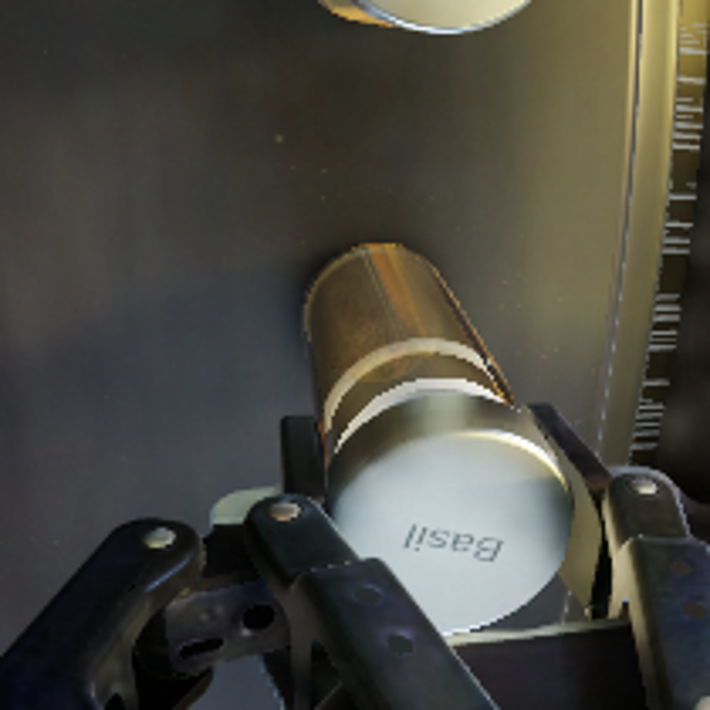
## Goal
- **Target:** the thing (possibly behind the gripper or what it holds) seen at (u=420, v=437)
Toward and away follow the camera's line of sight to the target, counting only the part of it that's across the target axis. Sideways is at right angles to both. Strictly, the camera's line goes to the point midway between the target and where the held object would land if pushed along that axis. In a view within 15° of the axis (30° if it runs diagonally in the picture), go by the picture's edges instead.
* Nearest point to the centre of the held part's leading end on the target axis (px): [447, 513]
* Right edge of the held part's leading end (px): [551, 457]
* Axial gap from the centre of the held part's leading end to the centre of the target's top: 28.9 mm
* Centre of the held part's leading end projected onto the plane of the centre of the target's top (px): [412, 422]
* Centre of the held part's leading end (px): [438, 497]
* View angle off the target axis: 31.2 degrees
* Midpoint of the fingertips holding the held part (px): [417, 447]
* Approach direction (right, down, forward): [-0.01, -0.43, 0.90]
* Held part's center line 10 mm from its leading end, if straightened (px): [449, 529]
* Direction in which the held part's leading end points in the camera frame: [-0.01, -0.45, 0.89]
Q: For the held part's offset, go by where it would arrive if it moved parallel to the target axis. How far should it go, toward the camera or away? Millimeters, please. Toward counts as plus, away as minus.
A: -4.0 mm
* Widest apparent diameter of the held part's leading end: 240 px
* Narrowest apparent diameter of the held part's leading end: 193 px
